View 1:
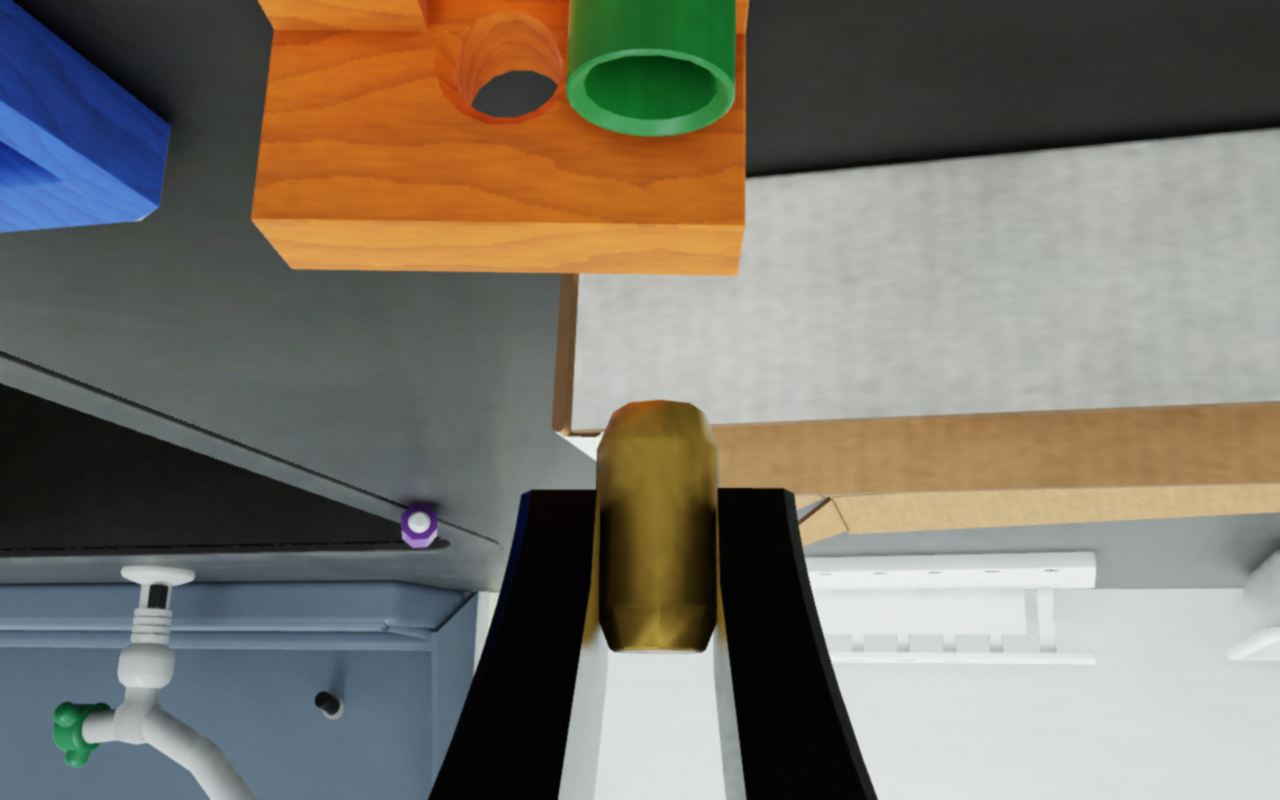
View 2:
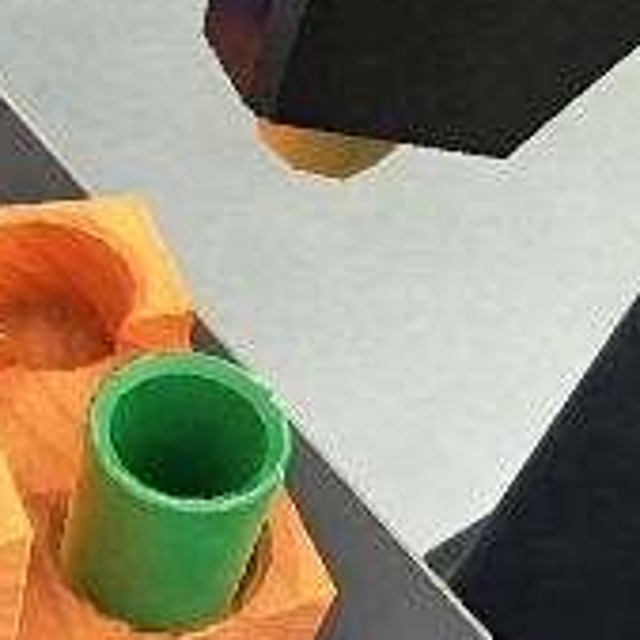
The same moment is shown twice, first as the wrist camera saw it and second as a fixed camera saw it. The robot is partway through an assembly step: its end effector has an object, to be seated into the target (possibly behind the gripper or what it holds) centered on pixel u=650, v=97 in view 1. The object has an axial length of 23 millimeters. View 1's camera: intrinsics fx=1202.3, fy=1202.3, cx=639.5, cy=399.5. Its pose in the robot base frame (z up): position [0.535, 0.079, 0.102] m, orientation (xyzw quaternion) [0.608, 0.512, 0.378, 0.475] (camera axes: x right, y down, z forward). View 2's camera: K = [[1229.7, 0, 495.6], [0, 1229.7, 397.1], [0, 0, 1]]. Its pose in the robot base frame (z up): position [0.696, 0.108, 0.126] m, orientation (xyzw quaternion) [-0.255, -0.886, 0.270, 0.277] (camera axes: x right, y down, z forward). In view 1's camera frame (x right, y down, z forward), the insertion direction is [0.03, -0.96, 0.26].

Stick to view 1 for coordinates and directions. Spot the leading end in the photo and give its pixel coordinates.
(658, 409)
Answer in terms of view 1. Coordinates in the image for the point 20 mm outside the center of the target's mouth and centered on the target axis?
(645, 274)
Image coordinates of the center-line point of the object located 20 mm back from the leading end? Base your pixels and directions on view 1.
(657, 619)
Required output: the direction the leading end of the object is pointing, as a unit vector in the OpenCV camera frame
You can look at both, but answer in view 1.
[0.01, -0.97, 0.25]
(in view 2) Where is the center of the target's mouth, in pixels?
(192, 426)
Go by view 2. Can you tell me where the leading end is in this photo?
(318, 138)
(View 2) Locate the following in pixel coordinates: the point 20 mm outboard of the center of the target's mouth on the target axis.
(238, 271)
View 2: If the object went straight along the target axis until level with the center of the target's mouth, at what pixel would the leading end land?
(220, 436)
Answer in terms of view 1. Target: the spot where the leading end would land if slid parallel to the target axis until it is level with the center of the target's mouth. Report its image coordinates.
(666, 87)
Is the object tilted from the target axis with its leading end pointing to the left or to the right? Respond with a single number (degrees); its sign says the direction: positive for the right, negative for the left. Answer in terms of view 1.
-1.0
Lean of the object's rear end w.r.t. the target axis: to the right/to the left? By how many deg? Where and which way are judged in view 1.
Right, 1.0°
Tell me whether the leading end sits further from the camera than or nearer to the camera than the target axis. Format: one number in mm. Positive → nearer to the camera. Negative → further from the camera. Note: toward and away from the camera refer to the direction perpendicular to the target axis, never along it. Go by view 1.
2.1
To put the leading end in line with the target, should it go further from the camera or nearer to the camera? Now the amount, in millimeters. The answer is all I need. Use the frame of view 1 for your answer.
Further, 2.1 mm
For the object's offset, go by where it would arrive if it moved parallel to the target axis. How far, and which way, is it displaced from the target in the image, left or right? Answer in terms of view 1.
1.7 mm right
